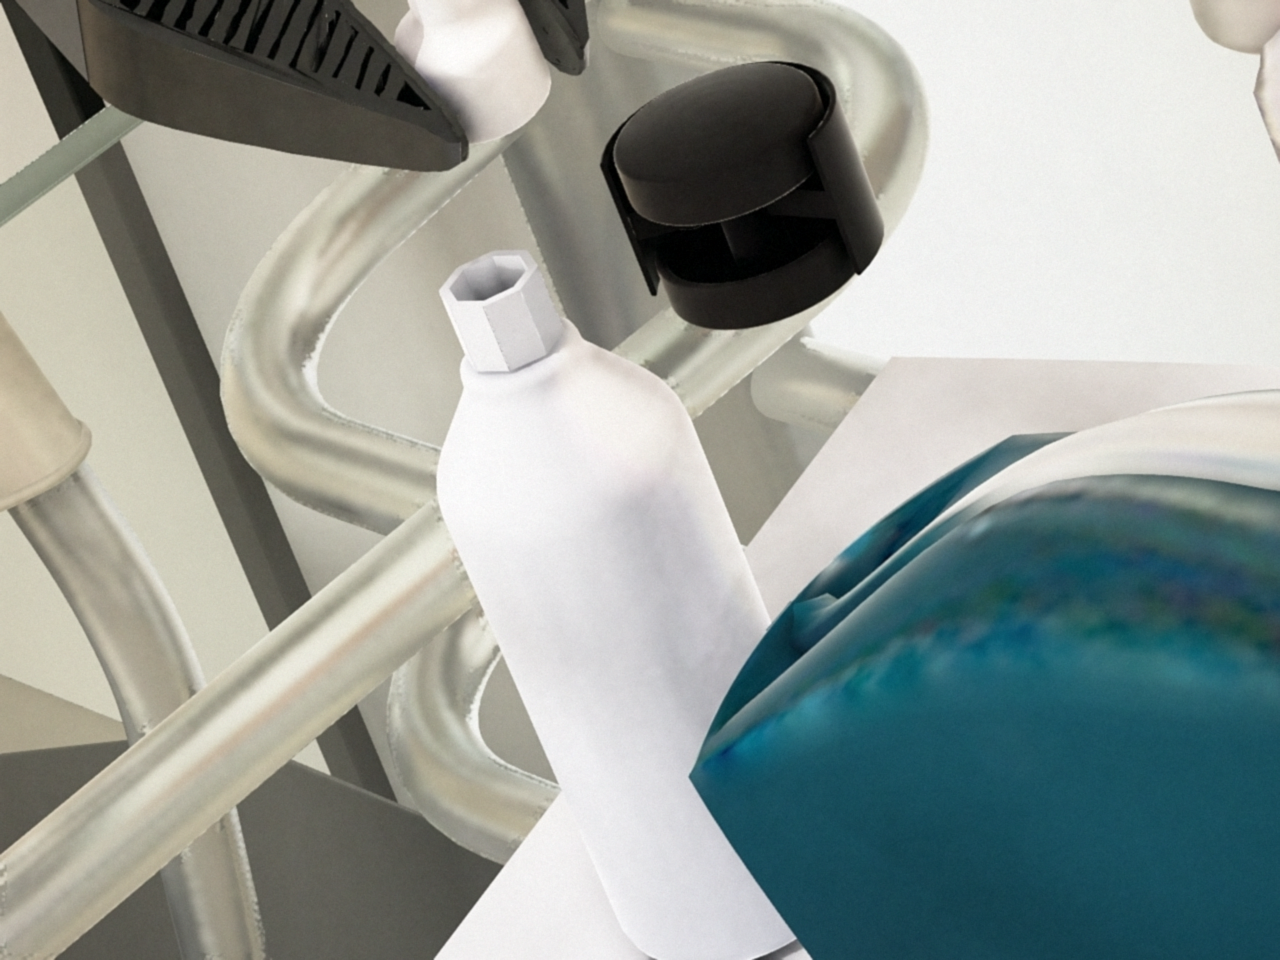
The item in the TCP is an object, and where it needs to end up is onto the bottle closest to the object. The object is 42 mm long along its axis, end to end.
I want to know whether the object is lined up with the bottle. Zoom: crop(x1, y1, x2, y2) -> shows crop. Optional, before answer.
crop(320, 0, 820, 500)
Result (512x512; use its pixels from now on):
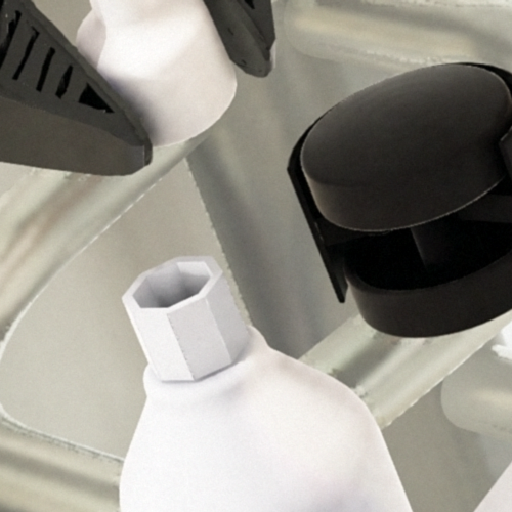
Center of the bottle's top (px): x=172, y=285
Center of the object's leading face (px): x=170, y=104
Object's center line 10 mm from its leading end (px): x=148, y=49
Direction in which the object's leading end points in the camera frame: [0.29, 0.69, 0.66]
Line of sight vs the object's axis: 53°
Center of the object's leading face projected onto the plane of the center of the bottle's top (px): x=228, y=246
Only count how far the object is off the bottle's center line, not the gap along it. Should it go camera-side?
Yes.
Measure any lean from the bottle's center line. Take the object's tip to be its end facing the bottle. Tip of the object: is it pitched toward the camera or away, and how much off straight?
Away, 11°
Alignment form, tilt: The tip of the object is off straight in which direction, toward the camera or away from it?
The tip is off straight by 11° away from the camera.
